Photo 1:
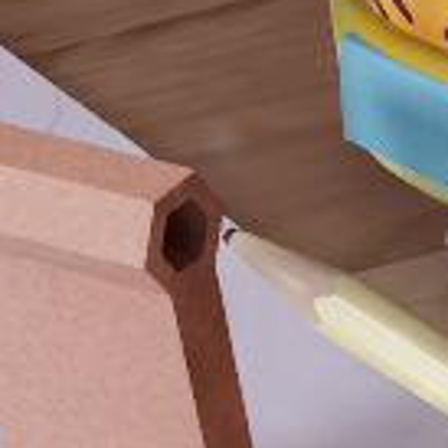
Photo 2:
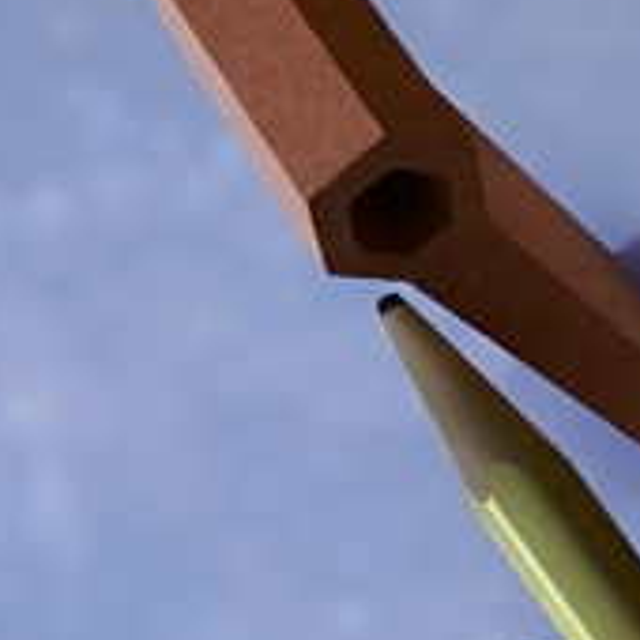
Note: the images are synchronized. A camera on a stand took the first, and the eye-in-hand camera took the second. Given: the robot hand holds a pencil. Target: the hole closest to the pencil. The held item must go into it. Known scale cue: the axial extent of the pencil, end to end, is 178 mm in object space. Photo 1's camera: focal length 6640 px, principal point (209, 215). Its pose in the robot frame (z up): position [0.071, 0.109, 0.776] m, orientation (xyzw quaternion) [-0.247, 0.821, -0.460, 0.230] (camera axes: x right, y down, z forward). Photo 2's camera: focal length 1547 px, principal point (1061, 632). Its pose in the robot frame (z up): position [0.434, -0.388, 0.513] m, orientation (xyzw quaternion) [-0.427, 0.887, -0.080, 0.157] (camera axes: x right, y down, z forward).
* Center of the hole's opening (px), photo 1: (184, 235)
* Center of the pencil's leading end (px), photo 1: (224, 232)
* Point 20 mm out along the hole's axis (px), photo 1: (323, 270)
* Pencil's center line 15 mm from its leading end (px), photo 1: (327, 297)
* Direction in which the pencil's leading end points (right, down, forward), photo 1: [-0.76, -0.48, 0.44]
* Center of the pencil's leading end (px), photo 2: (384, 296)
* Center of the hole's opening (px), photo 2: (402, 213)
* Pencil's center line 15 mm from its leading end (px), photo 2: (506, 464)
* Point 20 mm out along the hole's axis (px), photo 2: (524, 390)
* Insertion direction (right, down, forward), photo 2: [-0.59, -0.73, 0.35]
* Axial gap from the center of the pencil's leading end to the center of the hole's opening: 9.5 mm
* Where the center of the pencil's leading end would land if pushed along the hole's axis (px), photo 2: (328, 210)
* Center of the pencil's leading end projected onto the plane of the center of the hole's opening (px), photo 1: (159, 215)

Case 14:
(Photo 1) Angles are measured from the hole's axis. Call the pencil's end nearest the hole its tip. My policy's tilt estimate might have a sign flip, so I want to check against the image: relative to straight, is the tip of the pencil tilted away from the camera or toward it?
The tip is tilted toward the camera.

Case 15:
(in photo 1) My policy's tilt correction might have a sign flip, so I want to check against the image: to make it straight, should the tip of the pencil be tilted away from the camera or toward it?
The tip should be tilted away from the camera.

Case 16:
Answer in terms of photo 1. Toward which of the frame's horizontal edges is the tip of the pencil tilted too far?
Toward the top edge

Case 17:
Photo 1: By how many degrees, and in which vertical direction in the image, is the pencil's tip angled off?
16.3° up

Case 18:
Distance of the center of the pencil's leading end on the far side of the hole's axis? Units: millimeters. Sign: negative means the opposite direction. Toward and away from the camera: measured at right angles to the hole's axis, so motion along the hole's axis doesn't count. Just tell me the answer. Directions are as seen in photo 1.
-5.5

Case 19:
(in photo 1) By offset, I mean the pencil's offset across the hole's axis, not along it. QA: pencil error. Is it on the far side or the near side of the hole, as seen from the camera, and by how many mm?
Near side, 5.5 mm

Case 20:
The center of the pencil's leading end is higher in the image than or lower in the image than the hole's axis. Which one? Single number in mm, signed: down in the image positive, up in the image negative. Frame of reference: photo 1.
-1.5

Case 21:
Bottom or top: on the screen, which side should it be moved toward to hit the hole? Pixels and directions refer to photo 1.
bottom

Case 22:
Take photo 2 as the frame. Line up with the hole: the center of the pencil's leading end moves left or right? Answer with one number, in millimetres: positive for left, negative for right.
-4.4

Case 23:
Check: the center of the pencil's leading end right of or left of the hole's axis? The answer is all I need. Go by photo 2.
Left
